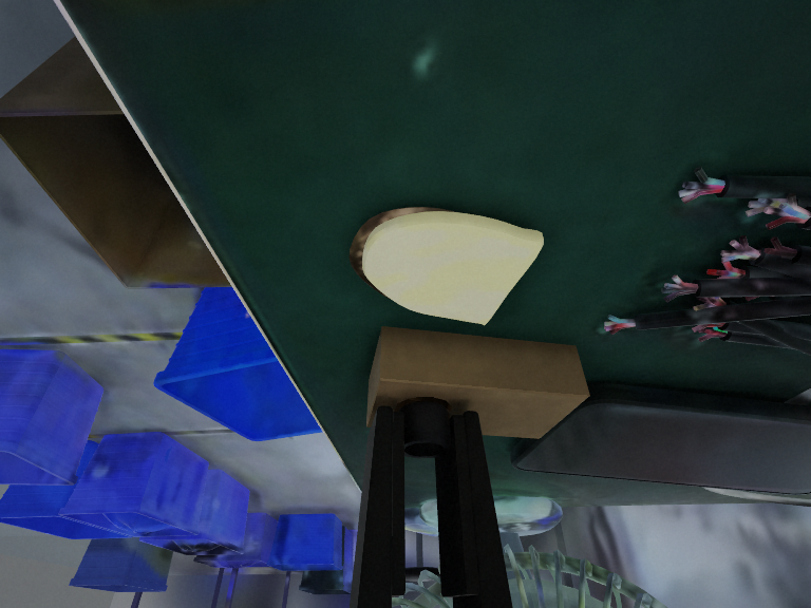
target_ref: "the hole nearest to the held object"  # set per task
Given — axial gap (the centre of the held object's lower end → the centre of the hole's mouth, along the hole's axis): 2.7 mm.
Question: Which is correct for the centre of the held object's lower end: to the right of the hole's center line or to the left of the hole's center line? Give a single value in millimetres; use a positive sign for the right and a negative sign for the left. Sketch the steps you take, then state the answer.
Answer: Leading end at (422, 412), hole at (423, 409)
Gap along the axis ≈ 2.7 mm
Pushed straight in, it lands at (422, 403)
Its miss has a component of 0.8 px to the left
Scale that way ≈ 3.42 px/mm
Offset = 0.8 / 3.42 = 0.2 mm
Answer: -0.2

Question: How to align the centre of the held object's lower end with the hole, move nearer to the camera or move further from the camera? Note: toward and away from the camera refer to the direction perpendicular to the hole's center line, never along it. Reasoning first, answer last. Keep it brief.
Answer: Leading end at (422, 412), hole at (423, 409)
Gap along the axis ≈ 2.7 mm
Pushed straight in, it lands at (422, 403)
Its miss has a component of 5.6 px nearer to the camera
Scale that way ≈ 1.44 px/mm
Offset = 5.6 / 1.44 = 3.9 mm
Answer: Further

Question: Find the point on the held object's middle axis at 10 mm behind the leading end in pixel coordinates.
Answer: (424, 447)

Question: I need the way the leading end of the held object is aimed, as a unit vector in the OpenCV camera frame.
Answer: [-0.02, -0.79, 0.61]

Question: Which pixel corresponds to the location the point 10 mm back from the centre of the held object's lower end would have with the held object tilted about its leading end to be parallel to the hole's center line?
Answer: (423, 447)

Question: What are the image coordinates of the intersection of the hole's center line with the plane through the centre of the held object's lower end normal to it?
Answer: (423, 417)
